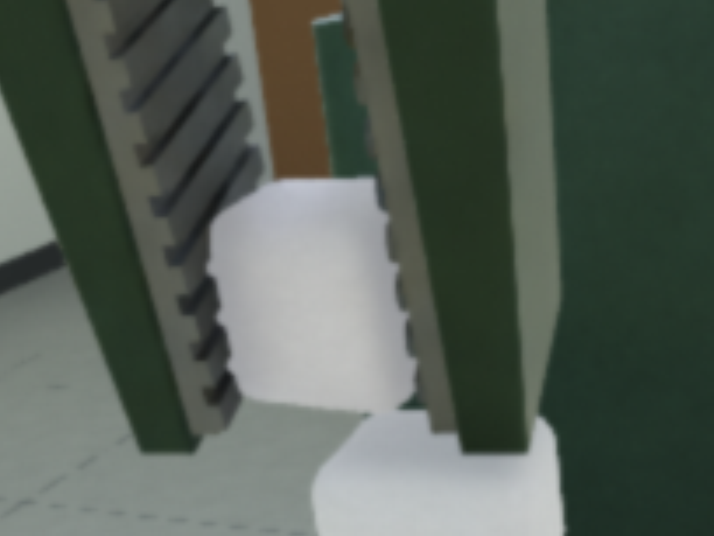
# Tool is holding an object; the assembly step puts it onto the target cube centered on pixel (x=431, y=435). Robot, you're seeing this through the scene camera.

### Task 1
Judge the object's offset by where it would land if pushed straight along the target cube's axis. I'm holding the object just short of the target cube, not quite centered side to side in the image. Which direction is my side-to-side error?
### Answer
Leftward.
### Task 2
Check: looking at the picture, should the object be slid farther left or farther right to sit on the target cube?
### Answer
Farther right
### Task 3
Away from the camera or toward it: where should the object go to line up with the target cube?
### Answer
Toward it
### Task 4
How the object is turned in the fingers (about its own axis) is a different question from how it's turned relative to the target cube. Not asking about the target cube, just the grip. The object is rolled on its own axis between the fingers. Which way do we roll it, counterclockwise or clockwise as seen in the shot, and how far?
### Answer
Counterclockwise, 14°
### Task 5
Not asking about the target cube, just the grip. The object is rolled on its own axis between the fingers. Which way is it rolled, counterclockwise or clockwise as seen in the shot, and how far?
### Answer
Clockwise, 14°
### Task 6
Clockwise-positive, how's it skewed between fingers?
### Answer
+14°
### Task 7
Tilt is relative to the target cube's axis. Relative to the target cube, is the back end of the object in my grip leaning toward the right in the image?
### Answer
No
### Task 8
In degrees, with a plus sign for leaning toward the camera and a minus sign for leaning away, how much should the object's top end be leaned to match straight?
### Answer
-7°
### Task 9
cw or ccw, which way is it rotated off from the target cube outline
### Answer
cw
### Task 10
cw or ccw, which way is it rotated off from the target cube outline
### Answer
cw
